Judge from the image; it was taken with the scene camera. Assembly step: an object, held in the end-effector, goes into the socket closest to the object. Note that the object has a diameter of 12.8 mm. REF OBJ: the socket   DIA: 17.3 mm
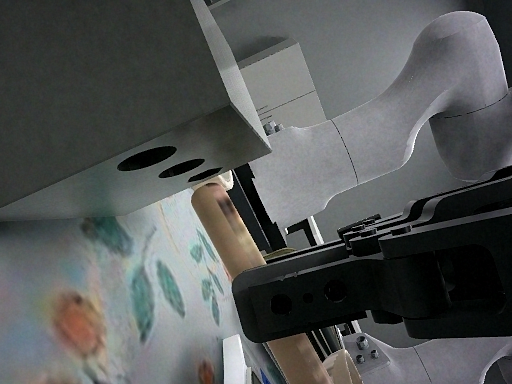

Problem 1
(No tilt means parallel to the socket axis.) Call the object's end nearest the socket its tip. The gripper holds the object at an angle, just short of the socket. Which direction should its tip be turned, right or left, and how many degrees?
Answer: Right, 7.4 degrees

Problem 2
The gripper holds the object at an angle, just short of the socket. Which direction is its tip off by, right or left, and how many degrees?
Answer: Left, 7.4 degrees

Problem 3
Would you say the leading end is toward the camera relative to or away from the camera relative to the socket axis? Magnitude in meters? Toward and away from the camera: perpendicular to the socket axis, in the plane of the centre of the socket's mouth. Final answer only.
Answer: toward, 0.002 m

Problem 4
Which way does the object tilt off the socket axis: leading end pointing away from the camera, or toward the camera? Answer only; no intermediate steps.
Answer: away

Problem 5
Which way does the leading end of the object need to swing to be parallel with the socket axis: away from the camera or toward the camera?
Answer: toward

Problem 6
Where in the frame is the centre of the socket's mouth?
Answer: [181, 168]

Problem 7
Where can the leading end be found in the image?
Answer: [202, 186]

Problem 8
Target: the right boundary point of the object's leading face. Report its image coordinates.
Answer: [215, 179]

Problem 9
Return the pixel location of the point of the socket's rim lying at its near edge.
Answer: [179, 163]

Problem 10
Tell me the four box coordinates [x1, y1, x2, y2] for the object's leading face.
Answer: [189, 179, 215, 194]

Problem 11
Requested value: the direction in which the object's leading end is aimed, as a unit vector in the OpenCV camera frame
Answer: [-0.49, -0.86, 0.12]

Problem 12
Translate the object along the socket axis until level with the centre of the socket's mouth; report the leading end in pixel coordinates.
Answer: [193, 163]

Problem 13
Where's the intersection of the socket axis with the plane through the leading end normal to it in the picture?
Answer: [190, 191]
